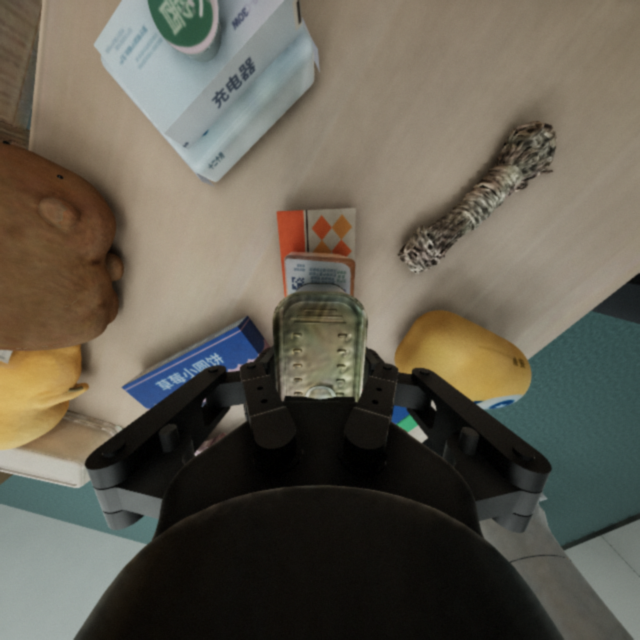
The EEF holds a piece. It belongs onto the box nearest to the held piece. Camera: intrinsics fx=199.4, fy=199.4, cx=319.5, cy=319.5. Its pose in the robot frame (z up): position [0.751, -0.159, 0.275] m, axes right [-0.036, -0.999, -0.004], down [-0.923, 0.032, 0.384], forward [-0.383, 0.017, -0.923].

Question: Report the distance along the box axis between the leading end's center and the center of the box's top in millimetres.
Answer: Can't tell exactly at this size: probably 44 to 71 mm. A closer look would settle it.
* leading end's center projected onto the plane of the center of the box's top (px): (320, 309)

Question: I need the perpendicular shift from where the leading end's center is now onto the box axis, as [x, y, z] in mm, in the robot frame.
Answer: [-0.7, 0.6, 0.0]
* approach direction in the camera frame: [0.00, -0.38, 0.92]
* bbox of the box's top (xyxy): [273, 207, 357, 382]

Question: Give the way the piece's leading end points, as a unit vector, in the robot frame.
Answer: [-0.12, 0.01, -0.99]
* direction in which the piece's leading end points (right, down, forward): [0.00, -0.27, 0.96]
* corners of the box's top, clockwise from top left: (273, 210), (357, 207), (352, 381), (292, 382)

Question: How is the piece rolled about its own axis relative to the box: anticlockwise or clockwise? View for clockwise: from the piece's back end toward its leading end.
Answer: clockwise
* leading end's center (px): (319, 330)
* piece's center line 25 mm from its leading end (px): (319, 339)

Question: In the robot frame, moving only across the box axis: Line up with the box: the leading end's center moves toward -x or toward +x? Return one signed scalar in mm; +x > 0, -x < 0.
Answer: -0.7

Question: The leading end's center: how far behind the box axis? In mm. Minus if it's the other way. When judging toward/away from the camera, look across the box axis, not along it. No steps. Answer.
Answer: -0.7

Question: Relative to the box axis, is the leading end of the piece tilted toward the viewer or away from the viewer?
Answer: away
